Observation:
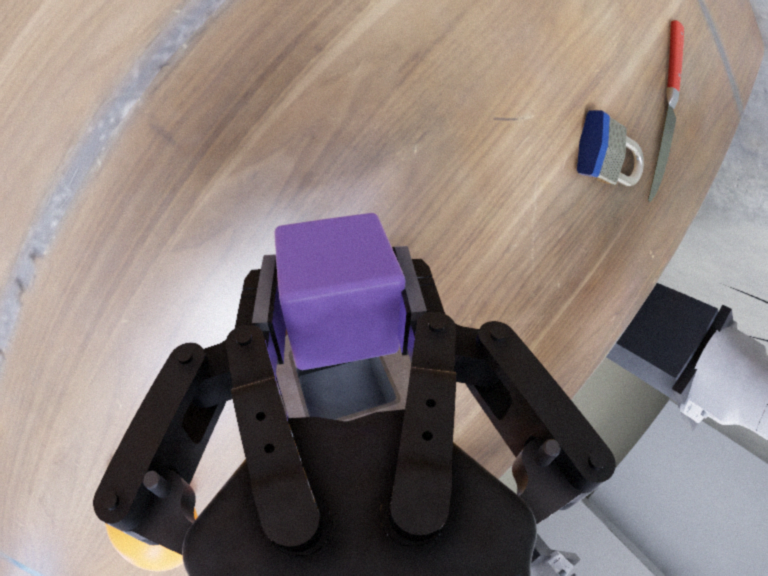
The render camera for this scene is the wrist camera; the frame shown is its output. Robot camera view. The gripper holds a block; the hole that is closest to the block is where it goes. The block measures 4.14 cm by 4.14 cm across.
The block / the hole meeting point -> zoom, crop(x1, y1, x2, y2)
crop(170, 160, 470, 460)
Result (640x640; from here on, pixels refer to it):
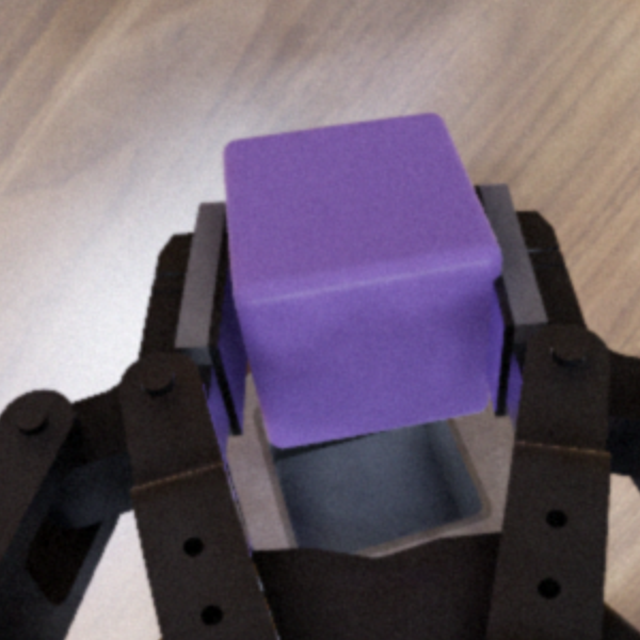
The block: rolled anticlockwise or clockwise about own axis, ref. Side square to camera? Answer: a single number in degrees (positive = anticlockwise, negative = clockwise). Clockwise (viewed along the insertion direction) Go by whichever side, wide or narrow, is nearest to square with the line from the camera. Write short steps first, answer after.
Across its leading end, its midline runs from [261, 369] to [461, 335]
Square to the camera, that would run from [260, 360] to [464, 343]
So it's rolled about 6° anticlockwise
Answer: 6
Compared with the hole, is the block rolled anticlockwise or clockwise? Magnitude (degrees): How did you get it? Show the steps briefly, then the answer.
Across its leading end, its midline runs from [261, 369] to [461, 335]
Matched to the hole, that would run from [262, 377] to [458, 327]
So it's rolled about 6° clockwise
Answer: Clockwise, 6 degrees
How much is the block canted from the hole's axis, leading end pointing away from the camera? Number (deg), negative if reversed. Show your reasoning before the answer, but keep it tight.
If it were straight, the block would be seen about 37° from end-on
It's seen about 40° from end-on
Its back end leans 40 - 37 = 3° further from the camera, so its leading end points nearer to the camera
Answer: -3
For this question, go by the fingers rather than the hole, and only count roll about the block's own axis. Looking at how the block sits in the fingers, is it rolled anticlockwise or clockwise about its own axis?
Anticlockwise
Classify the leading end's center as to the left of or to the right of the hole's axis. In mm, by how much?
Right, 0.7 mm
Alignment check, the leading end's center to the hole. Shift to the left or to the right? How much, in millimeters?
Left, 0.7 mm
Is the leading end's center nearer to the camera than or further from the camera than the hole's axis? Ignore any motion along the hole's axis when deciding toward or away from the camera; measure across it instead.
Further
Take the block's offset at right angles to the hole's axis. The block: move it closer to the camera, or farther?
Closer
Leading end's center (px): [362, 352]
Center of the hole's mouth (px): [367, 460]
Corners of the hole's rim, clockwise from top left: [259, 411], [423, 368], [485, 511], [303, 565]
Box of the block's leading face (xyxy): [252, 266, 489, 454]
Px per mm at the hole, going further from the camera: 3.7
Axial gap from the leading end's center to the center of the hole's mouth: 37.0 mm
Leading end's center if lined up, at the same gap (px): [360, 367]
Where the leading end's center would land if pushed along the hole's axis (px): [369, 447]
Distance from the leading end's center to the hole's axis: 3.7 mm
